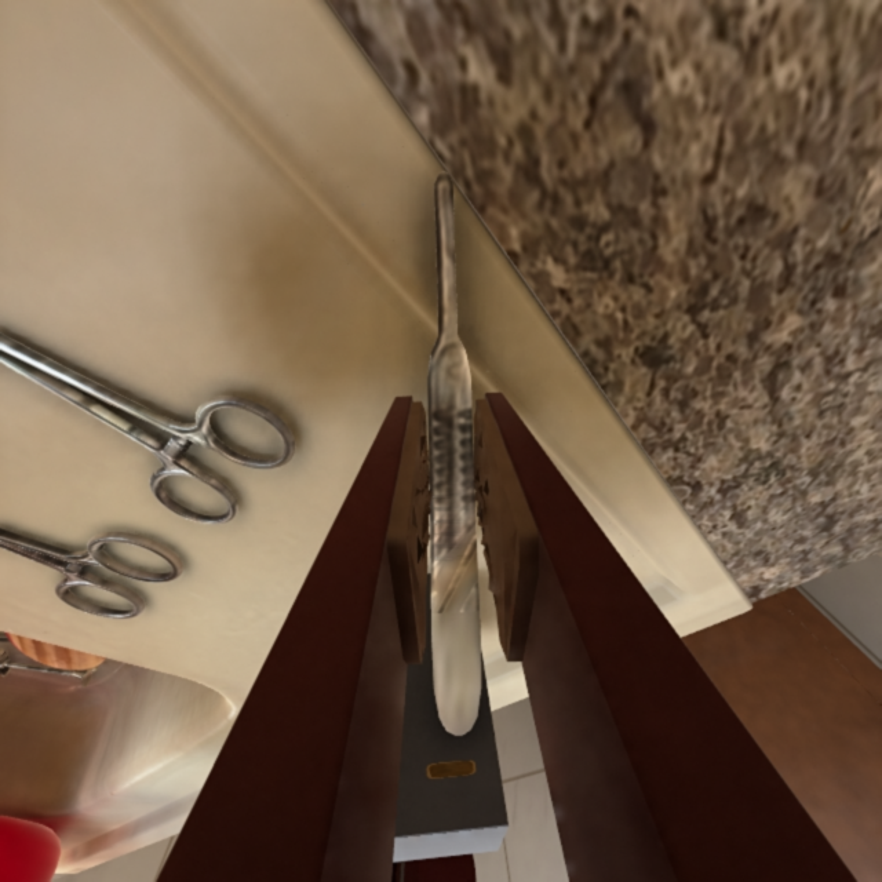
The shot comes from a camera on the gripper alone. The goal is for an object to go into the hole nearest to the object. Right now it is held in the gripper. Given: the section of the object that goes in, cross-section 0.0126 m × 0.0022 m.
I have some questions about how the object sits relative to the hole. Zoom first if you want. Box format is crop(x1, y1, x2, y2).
crop(290, 622, 550, 882)
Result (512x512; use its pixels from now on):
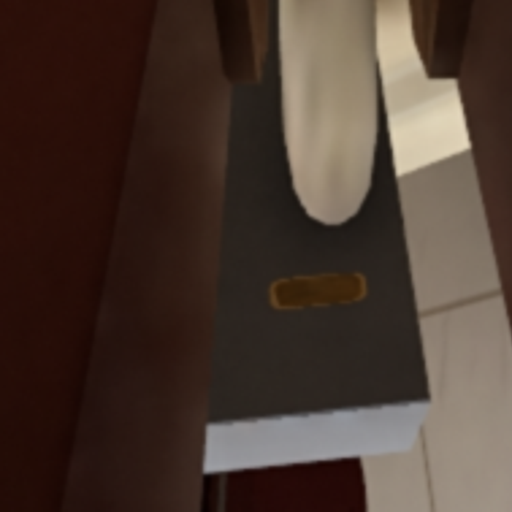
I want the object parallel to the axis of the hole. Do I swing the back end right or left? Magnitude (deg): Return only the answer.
1° left
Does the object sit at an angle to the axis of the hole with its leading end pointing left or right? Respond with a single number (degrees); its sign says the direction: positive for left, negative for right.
1
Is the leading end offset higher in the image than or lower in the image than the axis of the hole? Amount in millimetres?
3.5 mm higher
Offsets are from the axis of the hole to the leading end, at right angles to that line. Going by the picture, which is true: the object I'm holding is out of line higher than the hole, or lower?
higher
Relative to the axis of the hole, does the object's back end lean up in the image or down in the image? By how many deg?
21° up
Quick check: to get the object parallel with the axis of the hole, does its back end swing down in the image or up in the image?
down
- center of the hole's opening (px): (317, 290)
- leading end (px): (332, 219)
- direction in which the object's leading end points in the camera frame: [0.03, 0.97, 0.22]
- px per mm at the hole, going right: 6.5
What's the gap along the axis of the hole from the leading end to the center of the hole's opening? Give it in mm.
Unclear from nearly end-on: roughly 17 to 31 mm. A look from the side would help.
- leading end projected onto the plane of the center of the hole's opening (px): (334, 259)
